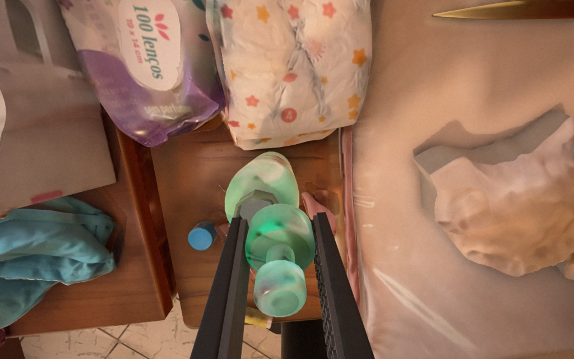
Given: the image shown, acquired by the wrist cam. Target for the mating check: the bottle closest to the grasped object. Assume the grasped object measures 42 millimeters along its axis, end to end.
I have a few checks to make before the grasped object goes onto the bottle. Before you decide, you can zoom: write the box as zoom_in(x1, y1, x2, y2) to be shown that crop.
zoom_in(220, 180, 380, 340)
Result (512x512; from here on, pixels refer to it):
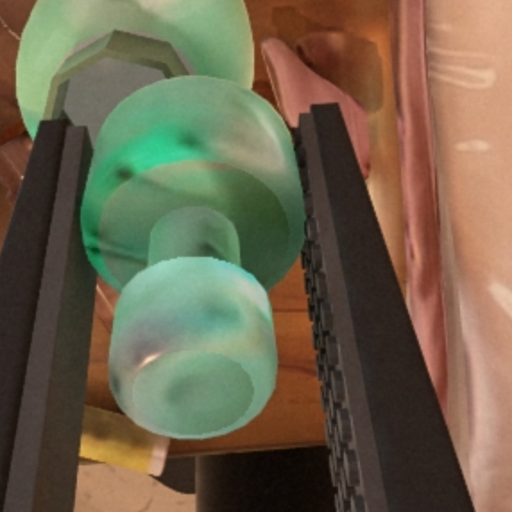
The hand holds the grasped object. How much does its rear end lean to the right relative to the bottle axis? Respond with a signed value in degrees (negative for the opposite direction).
3
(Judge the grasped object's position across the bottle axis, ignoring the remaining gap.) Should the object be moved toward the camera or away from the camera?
toward the camera
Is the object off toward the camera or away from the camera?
away from the camera
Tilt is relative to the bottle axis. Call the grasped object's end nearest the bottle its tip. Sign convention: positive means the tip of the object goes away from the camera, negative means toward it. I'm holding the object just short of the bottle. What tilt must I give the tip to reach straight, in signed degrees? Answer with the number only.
13
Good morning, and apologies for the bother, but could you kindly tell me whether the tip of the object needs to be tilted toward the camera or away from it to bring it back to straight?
Away
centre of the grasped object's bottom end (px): x=194, y=161
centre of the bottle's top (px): x=118, y=125
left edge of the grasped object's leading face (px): x=94, y=148
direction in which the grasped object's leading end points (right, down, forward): [-0.02, -0.40, 0.92]
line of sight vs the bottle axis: 22 degrees
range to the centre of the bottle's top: 12.3 cm
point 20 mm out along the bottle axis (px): x=101, y=176
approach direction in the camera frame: [-0.02, -0.18, 0.98]
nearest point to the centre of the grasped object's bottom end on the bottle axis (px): x=113, y=138
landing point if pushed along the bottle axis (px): x=194, y=147
